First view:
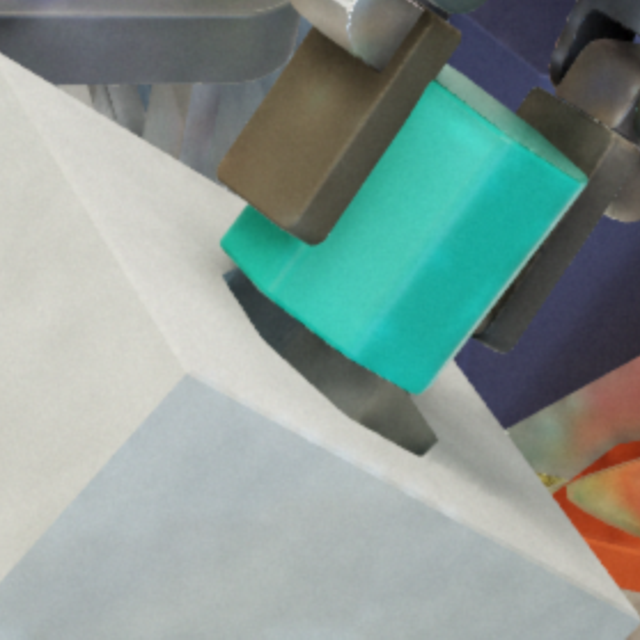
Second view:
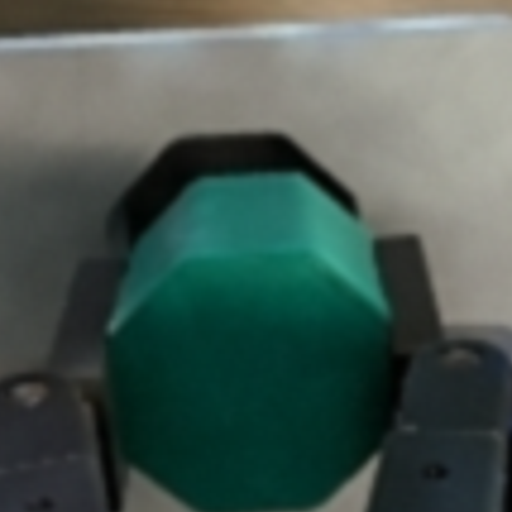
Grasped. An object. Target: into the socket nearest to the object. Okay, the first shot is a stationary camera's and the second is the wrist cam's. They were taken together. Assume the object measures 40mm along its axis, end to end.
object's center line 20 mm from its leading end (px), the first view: (404, 210)

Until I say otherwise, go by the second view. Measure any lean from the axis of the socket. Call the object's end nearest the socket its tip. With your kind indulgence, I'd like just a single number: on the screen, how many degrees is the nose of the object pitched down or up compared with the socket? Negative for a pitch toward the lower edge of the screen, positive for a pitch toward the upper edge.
+6°

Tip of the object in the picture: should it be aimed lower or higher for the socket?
lower
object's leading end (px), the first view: (324, 316)
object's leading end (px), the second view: (255, 287)
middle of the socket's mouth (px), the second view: (235, 258)
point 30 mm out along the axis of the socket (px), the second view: (226, 305)
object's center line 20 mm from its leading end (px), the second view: (254, 335)
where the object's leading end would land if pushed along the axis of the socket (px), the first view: (307, 335)

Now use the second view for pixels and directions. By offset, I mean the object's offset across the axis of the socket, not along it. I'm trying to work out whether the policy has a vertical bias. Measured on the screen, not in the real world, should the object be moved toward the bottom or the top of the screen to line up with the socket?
Top

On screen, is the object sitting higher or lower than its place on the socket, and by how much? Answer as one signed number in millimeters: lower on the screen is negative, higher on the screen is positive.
-4.0 mm
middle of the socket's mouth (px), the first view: (331, 358)

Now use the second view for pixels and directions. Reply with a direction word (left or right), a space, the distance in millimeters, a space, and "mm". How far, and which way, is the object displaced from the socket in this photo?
right 3.2 mm

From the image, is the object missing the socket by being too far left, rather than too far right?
No
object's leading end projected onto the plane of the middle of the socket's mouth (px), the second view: (255, 282)
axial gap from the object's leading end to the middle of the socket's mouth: 3.8 mm
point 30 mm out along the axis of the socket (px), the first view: (464, 211)

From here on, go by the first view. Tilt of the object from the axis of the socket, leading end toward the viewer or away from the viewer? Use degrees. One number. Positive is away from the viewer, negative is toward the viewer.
-4

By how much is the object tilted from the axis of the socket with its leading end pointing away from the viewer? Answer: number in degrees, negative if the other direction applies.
-4

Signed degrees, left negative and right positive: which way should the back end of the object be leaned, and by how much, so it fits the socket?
+5°

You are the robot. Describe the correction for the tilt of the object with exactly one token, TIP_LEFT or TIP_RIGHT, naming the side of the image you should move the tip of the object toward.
TIP_LEFT
